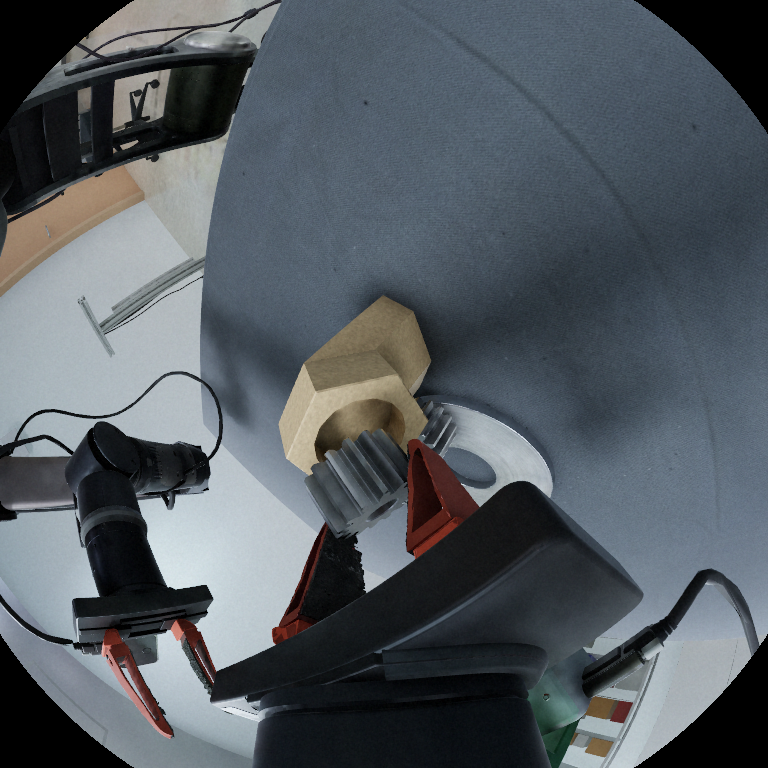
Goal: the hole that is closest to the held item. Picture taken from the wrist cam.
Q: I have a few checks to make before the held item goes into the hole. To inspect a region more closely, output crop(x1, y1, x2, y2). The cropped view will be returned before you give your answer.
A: crop(240, 370, 440, 570)
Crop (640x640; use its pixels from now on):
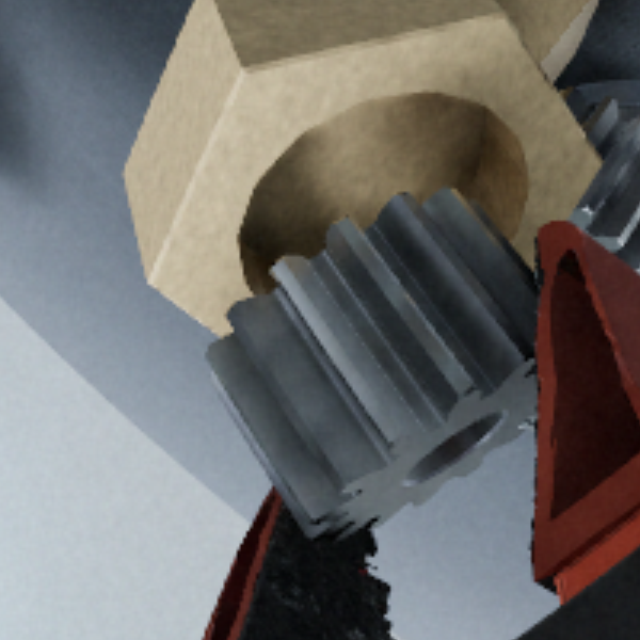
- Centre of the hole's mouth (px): (389, 224)
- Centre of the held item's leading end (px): (345, 295)
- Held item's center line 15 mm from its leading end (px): (409, 385)
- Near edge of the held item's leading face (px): (317, 230)
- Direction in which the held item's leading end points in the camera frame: [-0.57, -0.66, 0.49]
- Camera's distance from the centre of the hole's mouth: 14.2 cm
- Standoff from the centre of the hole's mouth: 9.4 mm
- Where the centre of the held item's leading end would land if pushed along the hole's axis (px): (325, 250)
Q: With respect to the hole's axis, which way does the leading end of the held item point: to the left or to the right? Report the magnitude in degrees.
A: Left, 8°
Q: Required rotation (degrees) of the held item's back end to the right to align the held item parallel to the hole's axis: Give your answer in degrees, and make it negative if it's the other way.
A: -8
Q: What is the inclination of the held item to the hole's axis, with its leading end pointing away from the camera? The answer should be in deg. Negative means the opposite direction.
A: -21
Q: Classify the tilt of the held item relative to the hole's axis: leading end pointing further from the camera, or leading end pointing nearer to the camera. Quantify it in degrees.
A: Nearer, 21°
